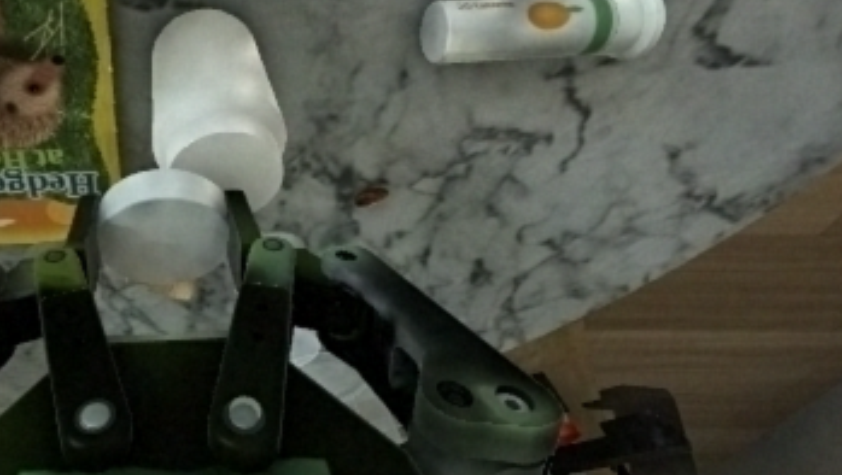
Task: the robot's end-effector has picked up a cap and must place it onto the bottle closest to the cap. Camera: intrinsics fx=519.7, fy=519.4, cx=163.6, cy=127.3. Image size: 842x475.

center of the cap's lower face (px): (163, 216)
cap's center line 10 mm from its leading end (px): (164, 238)
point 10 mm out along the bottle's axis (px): (228, 198)
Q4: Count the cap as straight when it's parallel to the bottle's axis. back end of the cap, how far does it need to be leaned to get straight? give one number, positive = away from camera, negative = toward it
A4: -4°
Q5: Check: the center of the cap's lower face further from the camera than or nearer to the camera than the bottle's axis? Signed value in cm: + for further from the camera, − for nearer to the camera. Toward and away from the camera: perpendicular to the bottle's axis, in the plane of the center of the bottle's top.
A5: 1.06
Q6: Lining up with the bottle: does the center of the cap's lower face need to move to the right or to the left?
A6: right
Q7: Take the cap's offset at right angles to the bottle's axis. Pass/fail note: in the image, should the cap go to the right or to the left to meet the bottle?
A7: To the right
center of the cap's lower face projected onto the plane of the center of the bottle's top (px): (163, 206)
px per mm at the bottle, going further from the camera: 2.1
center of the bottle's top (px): (225, 178)
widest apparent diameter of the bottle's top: 117 px
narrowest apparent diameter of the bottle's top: 87 px
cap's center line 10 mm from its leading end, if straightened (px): (164, 236)
